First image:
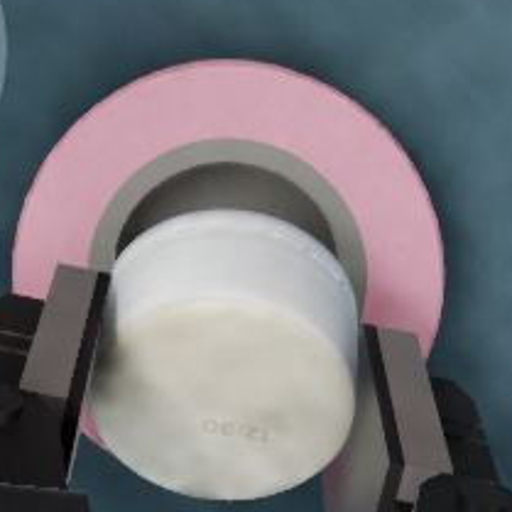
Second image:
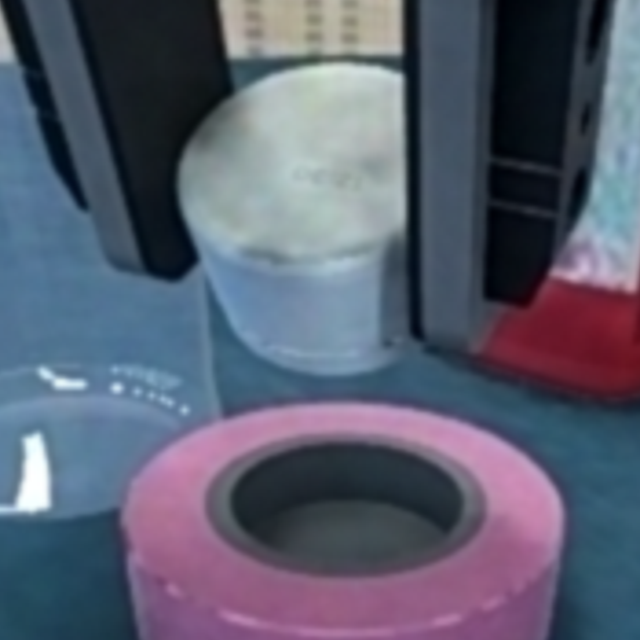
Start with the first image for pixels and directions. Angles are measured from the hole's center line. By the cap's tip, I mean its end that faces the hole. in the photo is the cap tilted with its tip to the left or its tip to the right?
right

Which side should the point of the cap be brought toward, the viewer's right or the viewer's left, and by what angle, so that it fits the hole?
The viewer's left, 3.5°

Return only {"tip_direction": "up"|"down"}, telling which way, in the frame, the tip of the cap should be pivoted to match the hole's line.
{"tip_direction": "down"}

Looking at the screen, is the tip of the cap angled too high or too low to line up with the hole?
Too high
